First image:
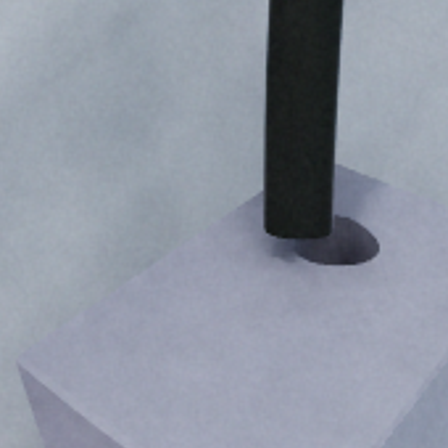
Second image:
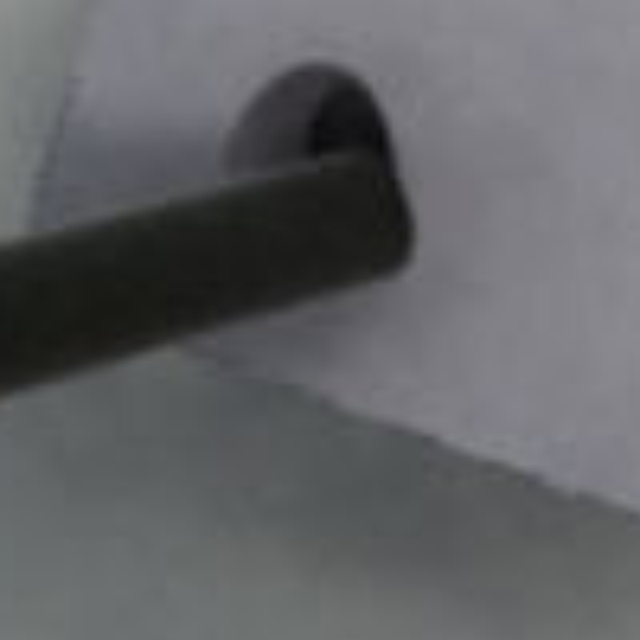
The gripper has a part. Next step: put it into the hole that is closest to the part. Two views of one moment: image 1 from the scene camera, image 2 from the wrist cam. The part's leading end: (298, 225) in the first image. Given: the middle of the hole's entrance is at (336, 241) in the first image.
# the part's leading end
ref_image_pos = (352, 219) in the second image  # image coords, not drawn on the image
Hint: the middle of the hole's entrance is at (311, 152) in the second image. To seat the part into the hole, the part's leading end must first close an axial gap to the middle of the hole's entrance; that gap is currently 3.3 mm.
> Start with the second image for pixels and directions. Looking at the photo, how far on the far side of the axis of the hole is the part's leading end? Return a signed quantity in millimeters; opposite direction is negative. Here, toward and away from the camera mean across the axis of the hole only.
-2.1
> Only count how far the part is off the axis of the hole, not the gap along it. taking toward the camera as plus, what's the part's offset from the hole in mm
+2.1 mm
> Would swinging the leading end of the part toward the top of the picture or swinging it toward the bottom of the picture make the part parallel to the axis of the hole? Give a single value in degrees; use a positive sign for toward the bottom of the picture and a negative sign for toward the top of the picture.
0
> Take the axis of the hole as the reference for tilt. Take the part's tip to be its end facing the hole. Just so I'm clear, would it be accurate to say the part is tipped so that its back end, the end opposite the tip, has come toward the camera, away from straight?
No
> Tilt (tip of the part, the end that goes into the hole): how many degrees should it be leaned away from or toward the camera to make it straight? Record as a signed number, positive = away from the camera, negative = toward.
10°
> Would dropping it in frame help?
No
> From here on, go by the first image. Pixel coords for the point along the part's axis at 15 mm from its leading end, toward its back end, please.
(302, 85)
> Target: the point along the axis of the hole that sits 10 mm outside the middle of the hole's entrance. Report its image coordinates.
(339, 162)
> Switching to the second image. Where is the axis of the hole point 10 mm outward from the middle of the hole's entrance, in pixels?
(260, 163)
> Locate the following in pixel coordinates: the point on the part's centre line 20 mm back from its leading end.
(181, 268)
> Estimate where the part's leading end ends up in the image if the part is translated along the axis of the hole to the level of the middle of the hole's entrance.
(368, 215)
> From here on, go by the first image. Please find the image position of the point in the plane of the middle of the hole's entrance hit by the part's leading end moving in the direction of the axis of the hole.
(298, 251)
